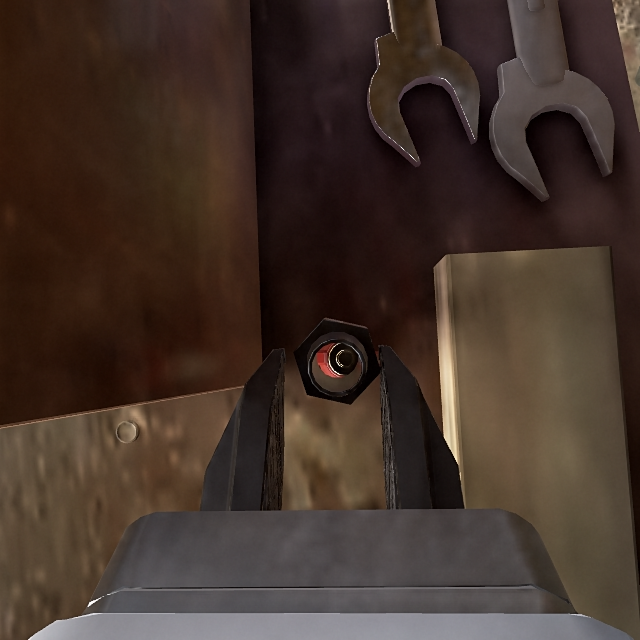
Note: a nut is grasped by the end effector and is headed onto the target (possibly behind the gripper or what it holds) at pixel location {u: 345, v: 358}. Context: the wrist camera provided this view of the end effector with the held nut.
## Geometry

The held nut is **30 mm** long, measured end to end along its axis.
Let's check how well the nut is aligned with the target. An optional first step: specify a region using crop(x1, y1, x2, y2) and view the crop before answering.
crop(260, 300, 390, 430)
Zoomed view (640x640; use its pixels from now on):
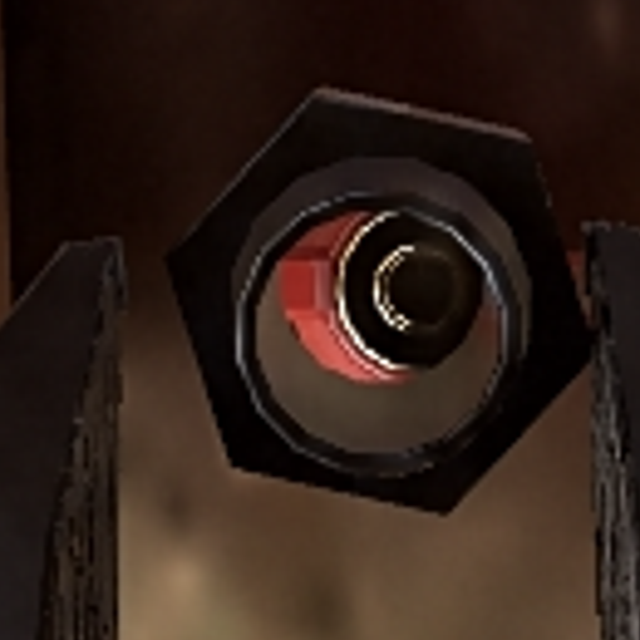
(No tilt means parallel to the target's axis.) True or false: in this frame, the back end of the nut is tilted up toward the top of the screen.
False
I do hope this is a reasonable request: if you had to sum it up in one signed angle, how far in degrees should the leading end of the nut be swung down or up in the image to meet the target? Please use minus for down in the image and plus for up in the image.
-5.1°
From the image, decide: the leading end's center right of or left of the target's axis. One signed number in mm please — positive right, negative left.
-2.3
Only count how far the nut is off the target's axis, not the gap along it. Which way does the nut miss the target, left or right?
left
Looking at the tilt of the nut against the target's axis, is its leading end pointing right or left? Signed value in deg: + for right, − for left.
-0.8
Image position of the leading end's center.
x=381, y=279
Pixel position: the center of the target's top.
x=419, y=289
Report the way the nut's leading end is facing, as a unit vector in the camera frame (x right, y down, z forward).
[0.04, -0.03, 1.00]
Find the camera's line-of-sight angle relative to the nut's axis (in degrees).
5.3 degrees
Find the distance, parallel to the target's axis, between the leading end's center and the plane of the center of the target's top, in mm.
Hard to tell from nearly end-on: roughly 0 to 8 mm. A side view would settle it.
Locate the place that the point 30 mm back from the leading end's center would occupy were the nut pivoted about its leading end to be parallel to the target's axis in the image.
x=369, y=281
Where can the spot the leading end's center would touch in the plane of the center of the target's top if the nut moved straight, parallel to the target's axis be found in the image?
x=382, y=279
